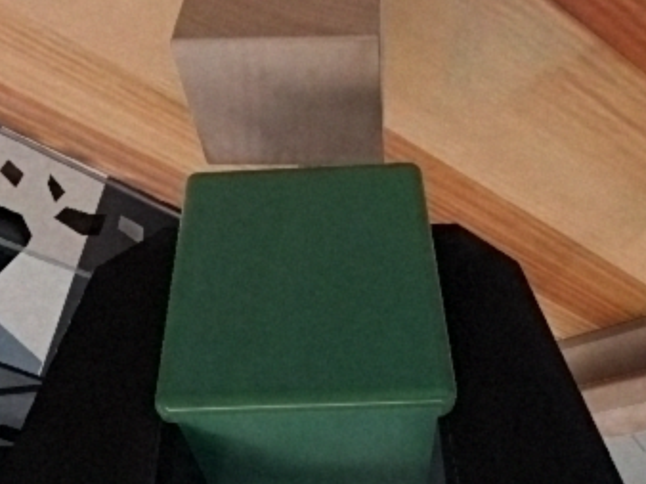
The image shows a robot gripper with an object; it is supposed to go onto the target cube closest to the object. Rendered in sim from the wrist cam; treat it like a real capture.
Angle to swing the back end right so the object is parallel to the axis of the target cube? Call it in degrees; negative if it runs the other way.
-5

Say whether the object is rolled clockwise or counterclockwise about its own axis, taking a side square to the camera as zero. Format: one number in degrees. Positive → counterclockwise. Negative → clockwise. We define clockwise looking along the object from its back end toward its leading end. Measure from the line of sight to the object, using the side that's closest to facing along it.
3

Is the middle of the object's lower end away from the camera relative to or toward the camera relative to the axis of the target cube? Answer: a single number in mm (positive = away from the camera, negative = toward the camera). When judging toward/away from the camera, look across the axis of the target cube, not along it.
2

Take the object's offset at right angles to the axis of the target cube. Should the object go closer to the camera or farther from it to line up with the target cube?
Closer

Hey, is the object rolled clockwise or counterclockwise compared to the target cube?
Clockwise

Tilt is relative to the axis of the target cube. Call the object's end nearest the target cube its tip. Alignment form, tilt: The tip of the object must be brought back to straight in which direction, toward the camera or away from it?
The tip must be brought back 2° toward the camera.

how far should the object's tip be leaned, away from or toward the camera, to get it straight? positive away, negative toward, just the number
-2°

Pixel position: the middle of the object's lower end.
[309, 230]

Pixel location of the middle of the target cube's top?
[284, 111]

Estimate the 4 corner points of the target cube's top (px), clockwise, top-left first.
[167, 42], [380, 40], [384, 169], [206, 168]

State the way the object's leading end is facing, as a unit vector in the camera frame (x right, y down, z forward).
[-0.01, -0.68, 0.73]

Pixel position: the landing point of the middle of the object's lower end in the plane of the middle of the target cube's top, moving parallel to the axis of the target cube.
[319, 122]
